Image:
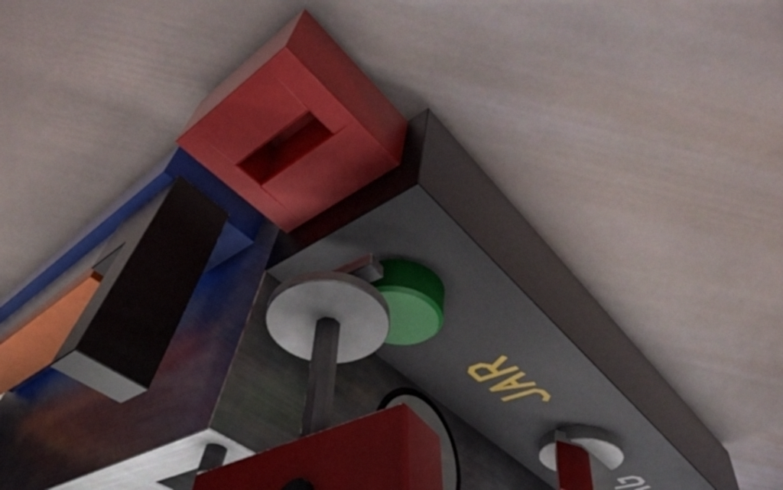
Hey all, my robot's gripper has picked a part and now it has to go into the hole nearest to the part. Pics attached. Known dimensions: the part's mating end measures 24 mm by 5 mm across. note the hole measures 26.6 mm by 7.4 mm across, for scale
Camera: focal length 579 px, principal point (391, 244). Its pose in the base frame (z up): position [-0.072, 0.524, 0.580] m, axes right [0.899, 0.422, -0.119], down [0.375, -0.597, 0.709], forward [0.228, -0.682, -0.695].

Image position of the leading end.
(333, 275)
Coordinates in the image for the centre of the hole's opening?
(282, 150)
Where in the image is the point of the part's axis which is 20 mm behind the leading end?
(325, 343)
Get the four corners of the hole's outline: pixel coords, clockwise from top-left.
(236, 165), (308, 111), (332, 134), (259, 184)
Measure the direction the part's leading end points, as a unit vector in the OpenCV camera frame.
[0.01, -0.65, 0.76]
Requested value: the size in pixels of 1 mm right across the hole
4.2
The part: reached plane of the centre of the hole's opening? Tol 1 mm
No
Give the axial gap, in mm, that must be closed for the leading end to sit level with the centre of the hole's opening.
26 mm
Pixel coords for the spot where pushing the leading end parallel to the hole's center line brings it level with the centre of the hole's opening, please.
(352, 199)
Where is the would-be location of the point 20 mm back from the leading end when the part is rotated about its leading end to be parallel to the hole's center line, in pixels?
(315, 348)
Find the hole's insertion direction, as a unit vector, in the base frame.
[0.00, 0.00, -1.00]
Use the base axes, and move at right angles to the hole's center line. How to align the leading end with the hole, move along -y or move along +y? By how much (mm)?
6 mm +y
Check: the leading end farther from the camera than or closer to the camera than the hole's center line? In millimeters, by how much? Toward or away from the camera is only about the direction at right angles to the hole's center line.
8 mm farther
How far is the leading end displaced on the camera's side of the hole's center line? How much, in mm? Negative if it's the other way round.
-8
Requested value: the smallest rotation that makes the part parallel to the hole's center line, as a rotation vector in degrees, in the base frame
[7, -4, 0]
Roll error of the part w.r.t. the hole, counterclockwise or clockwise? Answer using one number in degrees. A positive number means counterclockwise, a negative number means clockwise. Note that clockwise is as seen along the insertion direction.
-9
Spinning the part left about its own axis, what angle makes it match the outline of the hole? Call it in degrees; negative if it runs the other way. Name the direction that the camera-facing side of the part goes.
+9
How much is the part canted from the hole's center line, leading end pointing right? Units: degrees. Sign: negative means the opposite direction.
-4
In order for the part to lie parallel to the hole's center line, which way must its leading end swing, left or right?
Right
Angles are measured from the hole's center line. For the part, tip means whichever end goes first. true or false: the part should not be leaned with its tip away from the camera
true
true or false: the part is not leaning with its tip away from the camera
false
